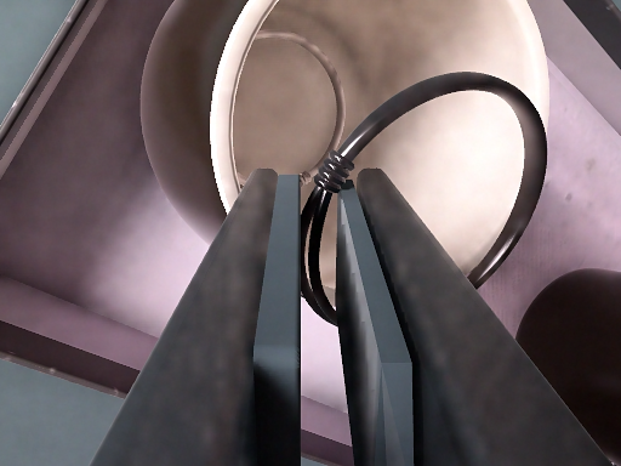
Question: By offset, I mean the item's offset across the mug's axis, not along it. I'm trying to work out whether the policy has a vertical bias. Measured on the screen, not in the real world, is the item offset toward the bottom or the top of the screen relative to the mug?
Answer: Bottom

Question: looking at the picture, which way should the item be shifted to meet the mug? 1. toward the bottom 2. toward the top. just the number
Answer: 2

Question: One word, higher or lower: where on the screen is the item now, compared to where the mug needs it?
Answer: lower

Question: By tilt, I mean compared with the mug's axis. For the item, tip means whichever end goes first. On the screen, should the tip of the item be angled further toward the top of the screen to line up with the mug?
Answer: No

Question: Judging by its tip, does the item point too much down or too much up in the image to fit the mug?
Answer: up

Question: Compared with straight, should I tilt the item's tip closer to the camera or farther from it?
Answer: Farther from the camera.

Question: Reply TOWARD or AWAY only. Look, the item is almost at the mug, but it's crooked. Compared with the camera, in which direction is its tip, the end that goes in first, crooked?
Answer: TOWARD

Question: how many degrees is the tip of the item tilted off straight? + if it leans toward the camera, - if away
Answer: +11°

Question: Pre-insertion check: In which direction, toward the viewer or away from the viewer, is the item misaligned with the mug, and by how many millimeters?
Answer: Toward the viewer, 3 mm

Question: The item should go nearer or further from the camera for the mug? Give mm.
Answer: Further, 3 mm.
